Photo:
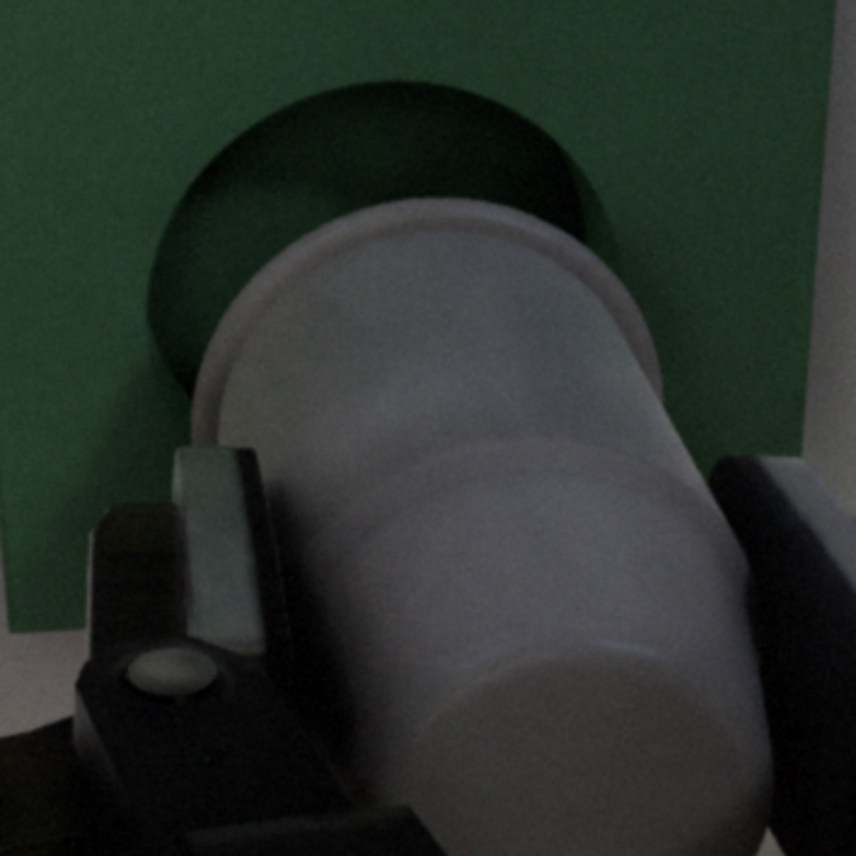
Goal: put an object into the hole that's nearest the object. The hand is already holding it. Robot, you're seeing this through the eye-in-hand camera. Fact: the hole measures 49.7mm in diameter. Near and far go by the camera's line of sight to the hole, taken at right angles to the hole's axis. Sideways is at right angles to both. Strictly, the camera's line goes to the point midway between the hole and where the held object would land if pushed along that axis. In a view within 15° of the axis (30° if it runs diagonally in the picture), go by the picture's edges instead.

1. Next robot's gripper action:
Move the object 7.4 mm to the near side. Then slide it straight in.
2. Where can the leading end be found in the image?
(422, 415)
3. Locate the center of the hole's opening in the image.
(383, 316)
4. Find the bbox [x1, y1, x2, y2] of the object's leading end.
[192, 193, 653, 618]
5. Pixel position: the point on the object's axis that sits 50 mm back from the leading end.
(512, 664)
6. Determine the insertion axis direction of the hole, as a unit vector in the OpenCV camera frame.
[-0.01, -0.38, 0.92]
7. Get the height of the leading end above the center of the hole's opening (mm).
10.6 mm
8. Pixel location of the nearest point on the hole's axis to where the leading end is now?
(398, 352)
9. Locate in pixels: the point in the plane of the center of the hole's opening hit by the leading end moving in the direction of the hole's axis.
(407, 377)
